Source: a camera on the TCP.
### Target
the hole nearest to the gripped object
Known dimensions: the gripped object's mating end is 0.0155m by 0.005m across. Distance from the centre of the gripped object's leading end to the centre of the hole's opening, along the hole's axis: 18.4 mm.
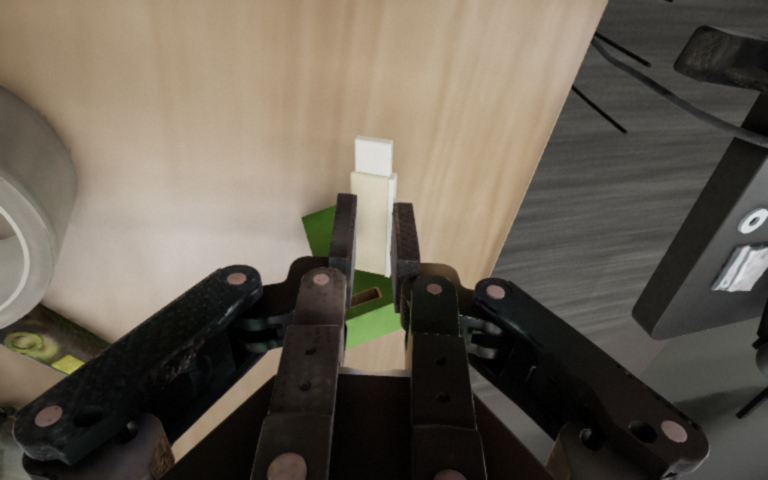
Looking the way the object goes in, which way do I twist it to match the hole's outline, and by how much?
Counterclockwise, 32°
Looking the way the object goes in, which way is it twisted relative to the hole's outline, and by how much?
Clockwise, 32°
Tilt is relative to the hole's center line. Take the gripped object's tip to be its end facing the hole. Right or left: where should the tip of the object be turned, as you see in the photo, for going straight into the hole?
right
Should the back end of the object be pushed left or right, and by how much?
Left, 13°
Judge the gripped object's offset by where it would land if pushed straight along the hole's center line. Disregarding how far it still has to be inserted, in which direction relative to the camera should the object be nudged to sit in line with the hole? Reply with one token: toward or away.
away
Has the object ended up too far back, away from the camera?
No
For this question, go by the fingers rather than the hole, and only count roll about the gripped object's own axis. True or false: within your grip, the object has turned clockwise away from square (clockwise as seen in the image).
True
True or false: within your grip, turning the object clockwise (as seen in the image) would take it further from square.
True
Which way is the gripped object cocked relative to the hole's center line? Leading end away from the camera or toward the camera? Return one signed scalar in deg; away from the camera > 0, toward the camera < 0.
-2
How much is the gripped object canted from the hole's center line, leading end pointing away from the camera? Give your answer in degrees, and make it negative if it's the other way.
-2
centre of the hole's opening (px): (359,298)
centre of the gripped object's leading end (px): (371,269)
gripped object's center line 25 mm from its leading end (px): (372,217)
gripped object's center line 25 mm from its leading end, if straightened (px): (357,223)
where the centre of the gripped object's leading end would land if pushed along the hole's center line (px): (381,299)
